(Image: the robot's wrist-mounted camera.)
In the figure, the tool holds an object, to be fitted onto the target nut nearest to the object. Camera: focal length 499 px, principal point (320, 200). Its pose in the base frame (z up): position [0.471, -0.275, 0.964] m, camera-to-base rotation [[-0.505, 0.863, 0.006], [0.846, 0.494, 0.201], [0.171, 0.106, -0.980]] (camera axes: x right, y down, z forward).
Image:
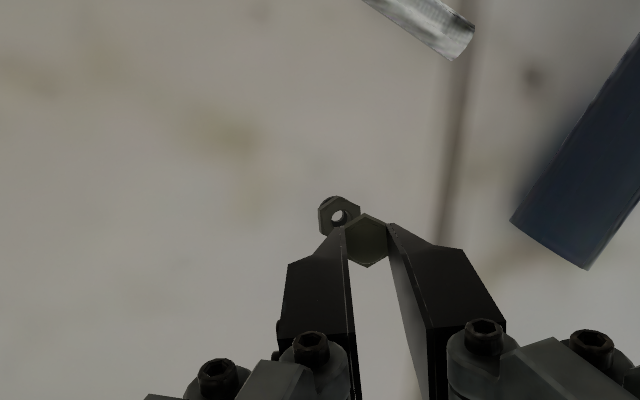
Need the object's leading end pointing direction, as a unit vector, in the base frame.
[-0.25, 0.05, -0.97]
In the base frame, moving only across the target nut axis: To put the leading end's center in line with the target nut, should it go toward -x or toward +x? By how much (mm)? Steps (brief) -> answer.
Move to the right ≈ 0.0 mm, along [-0.51, 0.86, 0.00]
Move toward the bottom of the picture ≈ -0.2 mm, along [0.86, 0.51, 0.00]
x: 0.0 × -0.51 + -0.2 × 0.86 = -0.2 mm
Answer: 0.2 mm -x
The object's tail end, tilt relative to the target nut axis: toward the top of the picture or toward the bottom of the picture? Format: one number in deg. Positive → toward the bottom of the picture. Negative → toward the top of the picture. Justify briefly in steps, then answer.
Leading end at (365, 237)
10 mm back along its center line: (368, 251)
If it were straight, that would be at (375, 244)
The difference has a component of 7.3 px toward the bottom of the picture
At about 3.81 px/mm, that's 7.3 / 3.81 = 1.9 mm
Its tail end leans asin(1.9 / 10) = 11° that way, so its leading end points toward the top of the picture
Answer: 11
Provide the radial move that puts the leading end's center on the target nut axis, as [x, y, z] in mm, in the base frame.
[-0.2, -0.1, 0.0]
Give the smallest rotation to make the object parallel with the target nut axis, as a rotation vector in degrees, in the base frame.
[-3, -15, 0]
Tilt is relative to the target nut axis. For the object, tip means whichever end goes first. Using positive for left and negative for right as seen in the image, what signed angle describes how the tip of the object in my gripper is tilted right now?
-10°
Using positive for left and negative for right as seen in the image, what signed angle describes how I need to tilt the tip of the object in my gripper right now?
10°
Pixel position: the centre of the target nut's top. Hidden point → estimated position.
(341, 220)
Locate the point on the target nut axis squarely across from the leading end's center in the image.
(365, 236)
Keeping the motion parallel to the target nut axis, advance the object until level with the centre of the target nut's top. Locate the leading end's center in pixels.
(341, 221)
